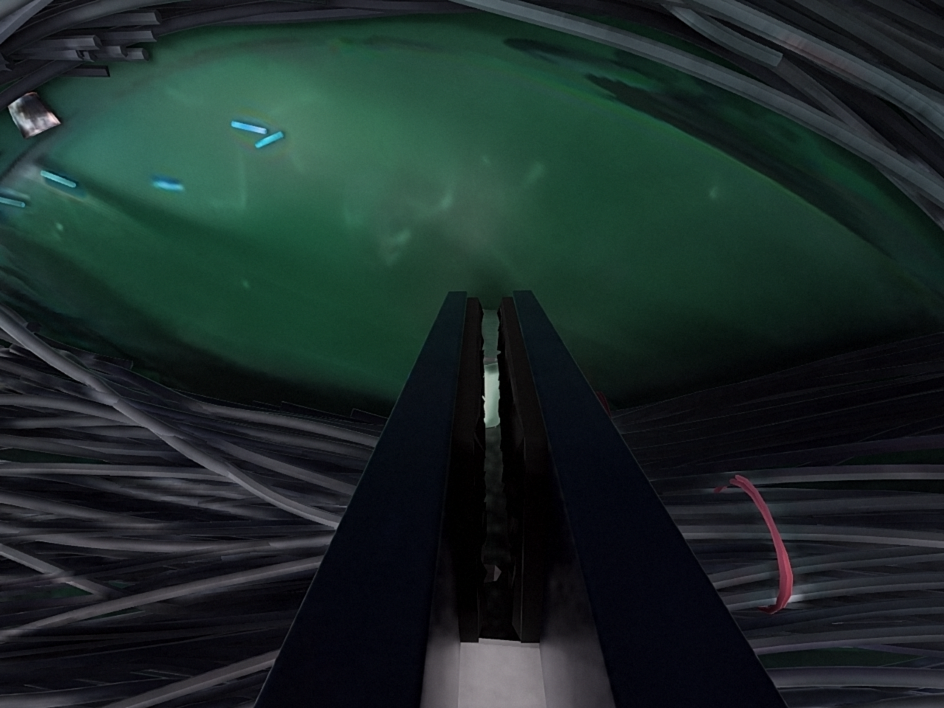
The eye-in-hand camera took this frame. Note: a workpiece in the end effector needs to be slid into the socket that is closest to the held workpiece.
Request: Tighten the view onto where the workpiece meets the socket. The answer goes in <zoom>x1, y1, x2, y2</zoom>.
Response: <zoom>450, 350, 570, 470</zoom>
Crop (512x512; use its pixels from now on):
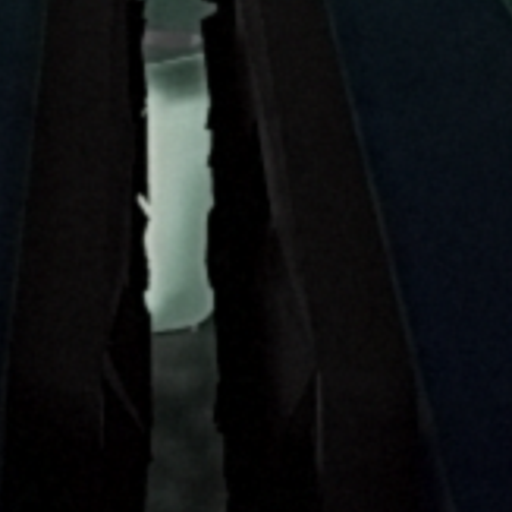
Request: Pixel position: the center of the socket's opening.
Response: [157, 318]
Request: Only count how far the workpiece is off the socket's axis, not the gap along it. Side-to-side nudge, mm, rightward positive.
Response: -1 mm
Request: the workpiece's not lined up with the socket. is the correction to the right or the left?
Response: to the left
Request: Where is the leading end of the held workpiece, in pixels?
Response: [171, 337]
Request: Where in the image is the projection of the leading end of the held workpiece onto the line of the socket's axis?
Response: [157, 317]
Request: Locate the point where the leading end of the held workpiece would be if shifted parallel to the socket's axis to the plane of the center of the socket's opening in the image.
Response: [171, 339]
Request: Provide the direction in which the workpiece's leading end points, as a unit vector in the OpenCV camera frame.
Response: [0.00, 0.95, 0.32]
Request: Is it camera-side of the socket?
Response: Yes.
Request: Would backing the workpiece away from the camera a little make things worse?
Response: No
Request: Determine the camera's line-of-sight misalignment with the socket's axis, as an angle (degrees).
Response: 62 degrees
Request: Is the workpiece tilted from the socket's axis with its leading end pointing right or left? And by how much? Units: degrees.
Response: right, 3 degrees
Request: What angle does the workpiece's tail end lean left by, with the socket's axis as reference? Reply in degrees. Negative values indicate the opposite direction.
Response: 3
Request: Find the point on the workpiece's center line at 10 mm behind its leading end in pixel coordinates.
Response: [173, 143]
